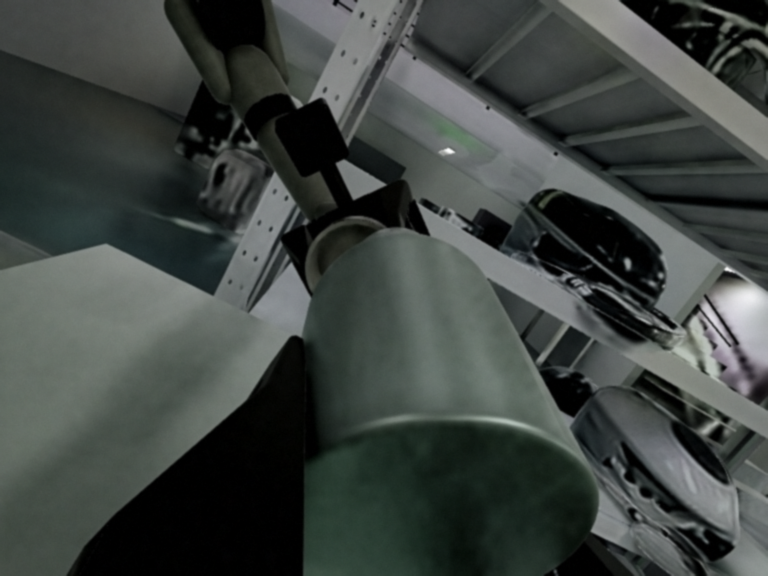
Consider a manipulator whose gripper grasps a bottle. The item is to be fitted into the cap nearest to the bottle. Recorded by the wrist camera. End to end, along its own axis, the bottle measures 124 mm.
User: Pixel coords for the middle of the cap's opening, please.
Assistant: (355, 270)
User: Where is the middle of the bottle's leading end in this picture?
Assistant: (395, 267)
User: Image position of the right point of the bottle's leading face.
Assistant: (437, 267)
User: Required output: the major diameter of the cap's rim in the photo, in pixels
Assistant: 92 px
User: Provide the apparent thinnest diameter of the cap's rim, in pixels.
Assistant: 89 px
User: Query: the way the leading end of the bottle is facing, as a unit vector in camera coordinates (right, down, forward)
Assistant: [-0.03, -0.50, 0.86]
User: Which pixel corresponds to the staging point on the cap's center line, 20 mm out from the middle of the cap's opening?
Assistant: (353, 279)
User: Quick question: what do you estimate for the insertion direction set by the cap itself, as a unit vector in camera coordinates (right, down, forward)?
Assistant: [-0.02, -0.25, 0.97]
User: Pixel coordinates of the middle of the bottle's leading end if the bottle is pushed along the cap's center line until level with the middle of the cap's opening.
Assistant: (394, 264)
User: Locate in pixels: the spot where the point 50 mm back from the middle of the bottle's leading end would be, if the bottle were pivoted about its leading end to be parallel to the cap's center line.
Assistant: (402, 295)
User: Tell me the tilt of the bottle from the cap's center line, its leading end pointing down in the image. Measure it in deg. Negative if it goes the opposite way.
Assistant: -15
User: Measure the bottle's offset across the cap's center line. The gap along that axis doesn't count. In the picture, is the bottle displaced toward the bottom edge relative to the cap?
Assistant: No
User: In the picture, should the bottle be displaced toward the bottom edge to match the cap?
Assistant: Yes
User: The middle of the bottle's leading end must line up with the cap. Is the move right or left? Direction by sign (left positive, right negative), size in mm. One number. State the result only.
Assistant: 19.9
